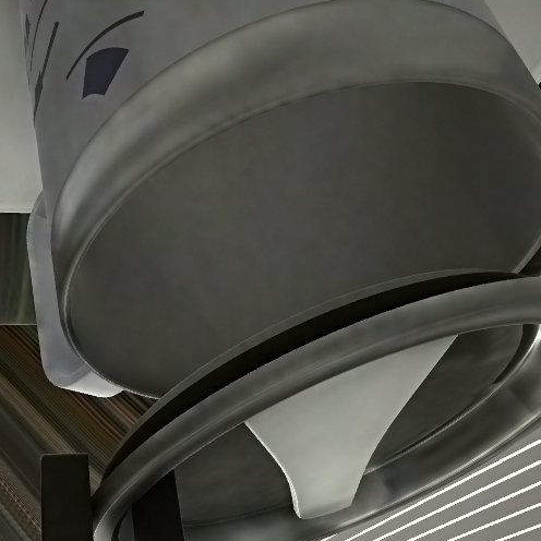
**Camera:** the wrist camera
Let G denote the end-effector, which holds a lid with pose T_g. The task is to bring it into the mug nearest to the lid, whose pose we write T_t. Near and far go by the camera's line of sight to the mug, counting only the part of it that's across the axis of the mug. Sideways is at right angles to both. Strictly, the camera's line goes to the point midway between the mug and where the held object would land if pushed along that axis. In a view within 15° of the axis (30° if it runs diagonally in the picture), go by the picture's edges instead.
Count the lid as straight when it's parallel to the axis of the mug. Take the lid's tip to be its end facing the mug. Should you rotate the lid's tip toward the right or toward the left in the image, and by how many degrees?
Toward the right, 9°
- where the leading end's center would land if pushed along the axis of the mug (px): (281, 317)
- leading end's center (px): (313, 423)
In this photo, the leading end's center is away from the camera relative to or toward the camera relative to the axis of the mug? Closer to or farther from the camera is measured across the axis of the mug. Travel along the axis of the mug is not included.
away
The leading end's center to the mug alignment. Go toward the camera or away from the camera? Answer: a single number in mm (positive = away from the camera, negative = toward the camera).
-6.8
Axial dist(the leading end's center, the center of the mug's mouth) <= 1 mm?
no
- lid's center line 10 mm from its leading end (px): (338, 472)
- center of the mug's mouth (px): (300, 291)
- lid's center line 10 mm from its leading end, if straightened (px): (329, 475)
